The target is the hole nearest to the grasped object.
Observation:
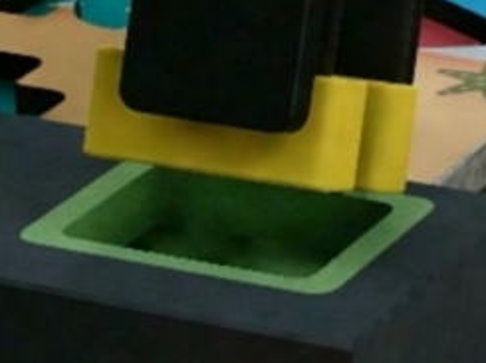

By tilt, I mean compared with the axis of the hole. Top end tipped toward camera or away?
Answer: away
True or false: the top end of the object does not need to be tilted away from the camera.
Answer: True
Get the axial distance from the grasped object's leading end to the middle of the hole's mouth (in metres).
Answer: 0.006 m
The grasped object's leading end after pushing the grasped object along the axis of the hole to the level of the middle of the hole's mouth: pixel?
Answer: [246, 221]
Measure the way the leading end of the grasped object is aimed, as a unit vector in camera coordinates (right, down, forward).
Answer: [-0.13, 0.99, -0.04]
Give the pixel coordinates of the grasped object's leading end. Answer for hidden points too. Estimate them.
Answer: [244, 174]
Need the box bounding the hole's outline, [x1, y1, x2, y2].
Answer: [54, 163, 400, 281]
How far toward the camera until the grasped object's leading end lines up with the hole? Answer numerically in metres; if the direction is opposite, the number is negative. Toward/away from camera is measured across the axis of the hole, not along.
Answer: -0.001
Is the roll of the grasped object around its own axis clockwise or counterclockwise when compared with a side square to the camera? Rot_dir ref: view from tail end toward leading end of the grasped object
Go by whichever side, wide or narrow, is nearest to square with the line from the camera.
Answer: clockwise
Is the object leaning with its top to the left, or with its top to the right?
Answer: Top to the right
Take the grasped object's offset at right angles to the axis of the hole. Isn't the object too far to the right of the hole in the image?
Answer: Yes
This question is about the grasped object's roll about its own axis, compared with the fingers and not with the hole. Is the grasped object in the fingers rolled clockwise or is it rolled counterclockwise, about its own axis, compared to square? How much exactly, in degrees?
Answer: clockwise, 2 deg
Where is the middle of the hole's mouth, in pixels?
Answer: [228, 219]
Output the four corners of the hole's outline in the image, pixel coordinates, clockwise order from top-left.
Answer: [54, 234], [156, 163], [400, 205], [307, 281]
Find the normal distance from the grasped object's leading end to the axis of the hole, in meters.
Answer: 0.002 m
